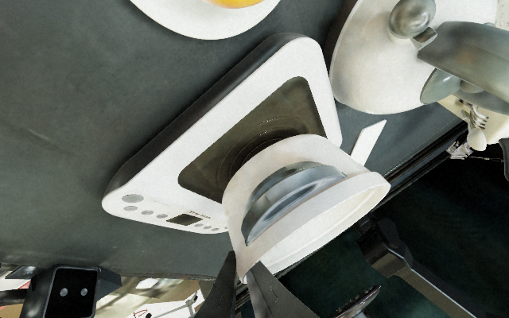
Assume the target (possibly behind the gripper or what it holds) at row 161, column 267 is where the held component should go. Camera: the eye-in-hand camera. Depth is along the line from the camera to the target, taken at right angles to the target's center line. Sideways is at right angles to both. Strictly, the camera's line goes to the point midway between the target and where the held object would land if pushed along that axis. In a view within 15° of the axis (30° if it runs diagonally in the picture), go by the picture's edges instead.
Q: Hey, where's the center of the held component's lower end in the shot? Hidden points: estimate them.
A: (275, 176)
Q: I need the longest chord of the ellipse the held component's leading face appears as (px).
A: 115 px
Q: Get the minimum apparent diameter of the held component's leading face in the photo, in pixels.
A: 50 px
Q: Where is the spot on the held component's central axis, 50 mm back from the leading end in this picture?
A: (310, 228)
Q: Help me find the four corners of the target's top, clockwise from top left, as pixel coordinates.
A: (124, 188), (317, 20), (345, 146), (244, 227)
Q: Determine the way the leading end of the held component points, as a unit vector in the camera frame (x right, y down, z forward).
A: [-0.46, -0.71, 0.53]
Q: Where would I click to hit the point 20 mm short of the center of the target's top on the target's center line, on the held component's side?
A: (280, 178)
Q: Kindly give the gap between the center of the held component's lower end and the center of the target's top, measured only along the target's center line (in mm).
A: 12.6 mm
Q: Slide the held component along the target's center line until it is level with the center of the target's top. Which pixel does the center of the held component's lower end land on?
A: (267, 166)
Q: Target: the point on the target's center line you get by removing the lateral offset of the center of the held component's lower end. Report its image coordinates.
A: (275, 172)
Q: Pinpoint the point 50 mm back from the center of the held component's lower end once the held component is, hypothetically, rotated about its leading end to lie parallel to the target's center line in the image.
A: (312, 225)
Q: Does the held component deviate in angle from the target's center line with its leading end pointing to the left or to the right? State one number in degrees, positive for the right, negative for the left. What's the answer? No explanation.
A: 2
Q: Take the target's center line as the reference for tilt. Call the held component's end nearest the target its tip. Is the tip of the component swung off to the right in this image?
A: Yes.
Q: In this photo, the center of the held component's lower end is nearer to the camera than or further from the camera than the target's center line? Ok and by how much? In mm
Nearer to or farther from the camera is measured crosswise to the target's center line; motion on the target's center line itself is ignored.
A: further, 6.1 mm
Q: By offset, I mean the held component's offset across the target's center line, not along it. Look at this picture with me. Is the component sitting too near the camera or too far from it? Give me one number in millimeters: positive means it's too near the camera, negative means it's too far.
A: -6.1 mm
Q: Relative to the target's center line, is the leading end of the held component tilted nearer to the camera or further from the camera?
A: nearer
